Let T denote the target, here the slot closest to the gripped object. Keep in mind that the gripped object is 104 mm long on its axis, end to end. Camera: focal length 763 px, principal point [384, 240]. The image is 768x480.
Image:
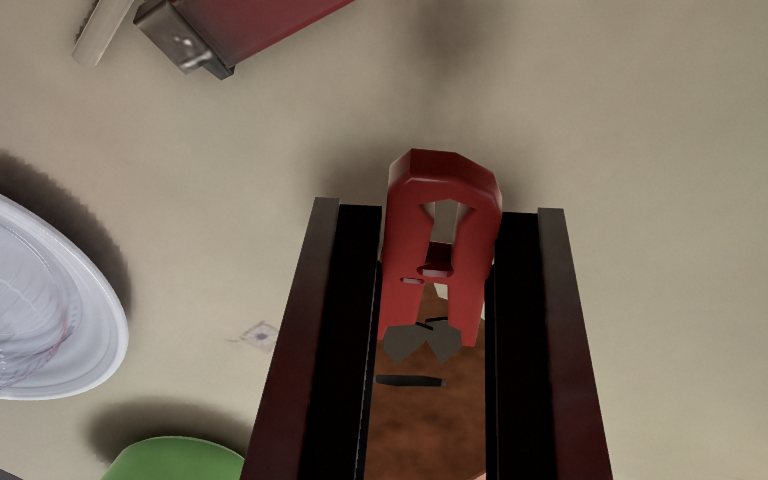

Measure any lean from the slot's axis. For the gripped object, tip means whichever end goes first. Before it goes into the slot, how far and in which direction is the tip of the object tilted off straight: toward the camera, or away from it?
18.8° away from the camera
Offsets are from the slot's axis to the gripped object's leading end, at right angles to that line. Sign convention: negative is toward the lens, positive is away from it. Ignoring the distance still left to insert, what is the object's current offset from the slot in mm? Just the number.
-5.4
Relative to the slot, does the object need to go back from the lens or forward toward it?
Back from the lens, 5.4 mm.
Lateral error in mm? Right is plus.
1.9 mm
